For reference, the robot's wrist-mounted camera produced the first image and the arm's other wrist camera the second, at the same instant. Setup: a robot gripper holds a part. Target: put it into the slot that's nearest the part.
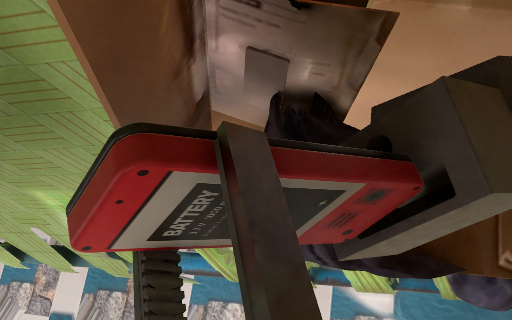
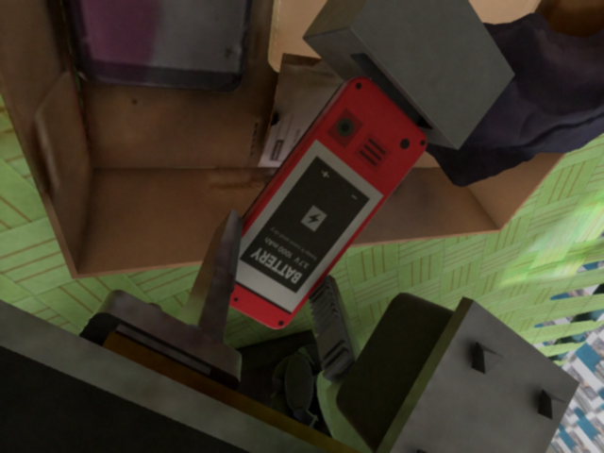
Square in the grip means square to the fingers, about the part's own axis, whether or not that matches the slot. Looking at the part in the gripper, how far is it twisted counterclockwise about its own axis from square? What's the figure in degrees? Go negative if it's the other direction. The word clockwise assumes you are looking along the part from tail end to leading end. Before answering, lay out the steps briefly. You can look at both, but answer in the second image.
Across its leading end, its midline runs from (359, 74) to (422, 135)
Square in the fingers, that would run from (358, 74) to (424, 136)
So it's rolled about 3° clockwise
=> -3
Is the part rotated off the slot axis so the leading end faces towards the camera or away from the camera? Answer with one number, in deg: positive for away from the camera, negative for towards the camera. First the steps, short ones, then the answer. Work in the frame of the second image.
If it were straight, the part would be seen about 73° from end-on
It's seen about 74° from end-on
Its tail end leans 74 - 73 = 1° away from the camera, so its leading end points towards the camera
=> -1
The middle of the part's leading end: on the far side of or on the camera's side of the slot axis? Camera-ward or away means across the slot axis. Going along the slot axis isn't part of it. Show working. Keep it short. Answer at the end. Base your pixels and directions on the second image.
The second image: leading end at (392, 106), slot at (392, 93)
The first image: leading end at (380, 201), slot at (397, 203)
Let g be the gap along the axis, d the offset away from the second image's camera, and s the offset to the right in the second image
s ≈ 3.2 mm
In the second image it looks 4.2 mm out along the axis: 0.95 g + 0.32 d = 4.2
In the first image it looks -0.8 mm across the axis (down is positive): -0.63 d + 0.78 s = -0.8
Solving: g = 2.7 mm, d = 5.2 mm
=> Far side
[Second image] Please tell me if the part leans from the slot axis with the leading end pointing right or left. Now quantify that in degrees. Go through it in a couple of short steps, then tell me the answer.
Leading end at (392, 106)
50 mm back along its center line: (321, 199)
If it were straight, that would be at (324, 201)
The difference has a component of 2.8 px left
At about 2.26 px/mm, that's 2.8 / 2.26 = 1.2 mm
Its tail end leans asin(1.2 / 50) = 1° that way, so its leading end points right
=> Right, 1°
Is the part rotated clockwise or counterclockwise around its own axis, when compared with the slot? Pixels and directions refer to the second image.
Counterclockwise
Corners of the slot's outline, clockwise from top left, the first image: (349, 210), (442, 161), (456, 195), (358, 240)
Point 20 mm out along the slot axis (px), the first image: (362, 204)
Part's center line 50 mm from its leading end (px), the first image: (279, 198)
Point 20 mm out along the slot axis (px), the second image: (364, 133)
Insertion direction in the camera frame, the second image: [0.59, -0.81, -0.09]
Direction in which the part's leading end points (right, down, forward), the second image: [0.60, -0.79, -0.10]
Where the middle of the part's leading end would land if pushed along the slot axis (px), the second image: (396, 101)
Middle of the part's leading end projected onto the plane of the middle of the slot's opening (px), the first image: (384, 201)
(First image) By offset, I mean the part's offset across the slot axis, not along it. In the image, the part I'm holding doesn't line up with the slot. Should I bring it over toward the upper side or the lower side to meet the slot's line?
lower
